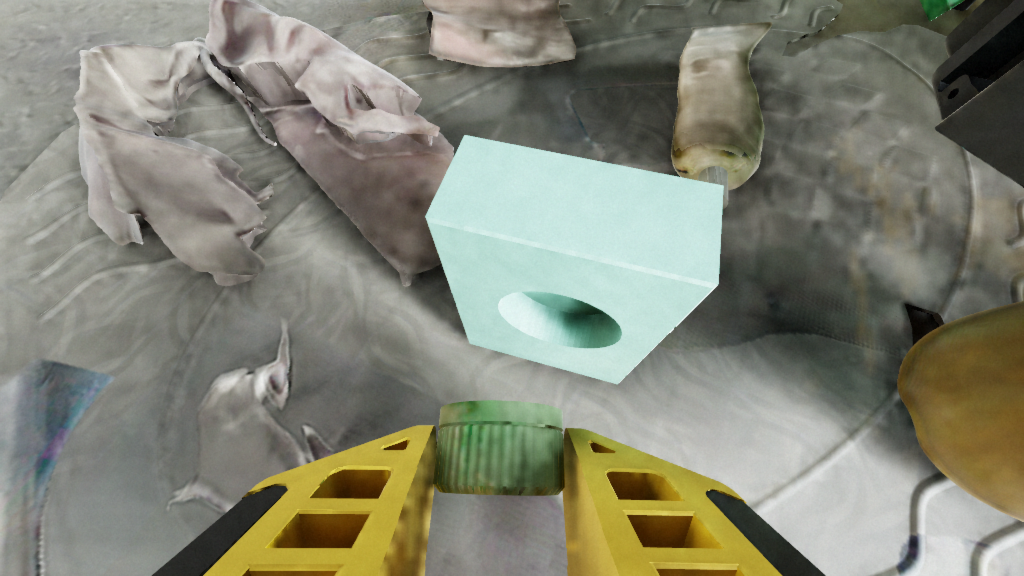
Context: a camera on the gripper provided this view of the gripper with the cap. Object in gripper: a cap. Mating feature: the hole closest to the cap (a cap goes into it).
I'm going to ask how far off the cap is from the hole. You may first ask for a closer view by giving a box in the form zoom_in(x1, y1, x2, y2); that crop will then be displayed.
zoom_in(350, 216, 710, 576)
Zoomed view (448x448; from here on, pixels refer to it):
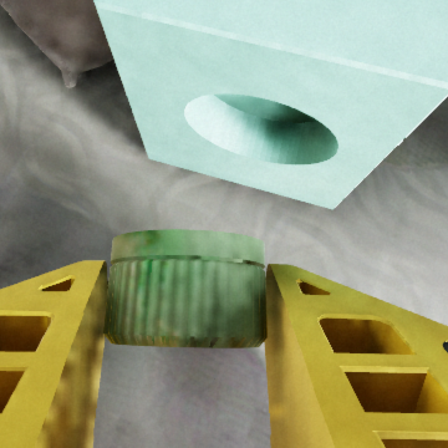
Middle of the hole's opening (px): (258, 133)
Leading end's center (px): (188, 243)
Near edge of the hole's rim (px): (270, 100)
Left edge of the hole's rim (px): (184, 112)
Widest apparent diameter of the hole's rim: 157 px
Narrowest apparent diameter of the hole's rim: 61 px
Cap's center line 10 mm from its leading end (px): (186, 300)
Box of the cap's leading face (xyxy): [113, 229, 263, 254]
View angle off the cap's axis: 81°
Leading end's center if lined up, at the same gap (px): (229, 249)
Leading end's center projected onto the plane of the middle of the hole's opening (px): (219, 136)
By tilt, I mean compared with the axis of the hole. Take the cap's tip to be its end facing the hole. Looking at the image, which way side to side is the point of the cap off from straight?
Left
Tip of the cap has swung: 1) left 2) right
1
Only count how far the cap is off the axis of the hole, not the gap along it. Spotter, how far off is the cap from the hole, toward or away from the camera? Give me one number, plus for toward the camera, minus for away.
-7.7 mm
